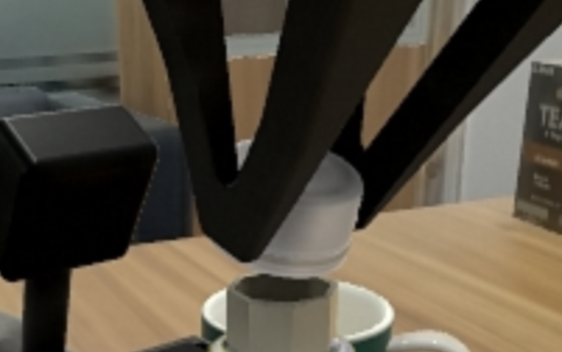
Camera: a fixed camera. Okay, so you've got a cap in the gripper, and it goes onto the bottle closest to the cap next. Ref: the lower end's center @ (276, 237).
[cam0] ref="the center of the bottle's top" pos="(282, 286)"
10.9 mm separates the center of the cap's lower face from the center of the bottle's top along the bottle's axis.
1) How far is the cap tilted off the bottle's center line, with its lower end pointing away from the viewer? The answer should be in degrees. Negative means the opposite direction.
13.9
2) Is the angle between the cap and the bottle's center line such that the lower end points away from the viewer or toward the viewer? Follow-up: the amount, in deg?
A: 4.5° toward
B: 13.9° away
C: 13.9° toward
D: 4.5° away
B
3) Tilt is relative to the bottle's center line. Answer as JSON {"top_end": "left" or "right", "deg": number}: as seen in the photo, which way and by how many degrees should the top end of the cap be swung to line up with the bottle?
{"top_end": "left", "deg": 12.1}
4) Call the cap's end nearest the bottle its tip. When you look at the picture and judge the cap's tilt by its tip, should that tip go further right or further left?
The tip should go further right.
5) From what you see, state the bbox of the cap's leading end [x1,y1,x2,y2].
[205, 201, 346, 278]
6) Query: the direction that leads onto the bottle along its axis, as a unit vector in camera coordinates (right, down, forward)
[0.03, 0.91, 0.42]
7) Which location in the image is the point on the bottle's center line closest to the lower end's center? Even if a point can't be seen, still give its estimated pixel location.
(283, 236)
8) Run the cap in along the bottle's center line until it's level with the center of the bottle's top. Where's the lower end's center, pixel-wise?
(275, 287)
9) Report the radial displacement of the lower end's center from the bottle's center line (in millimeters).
1.8
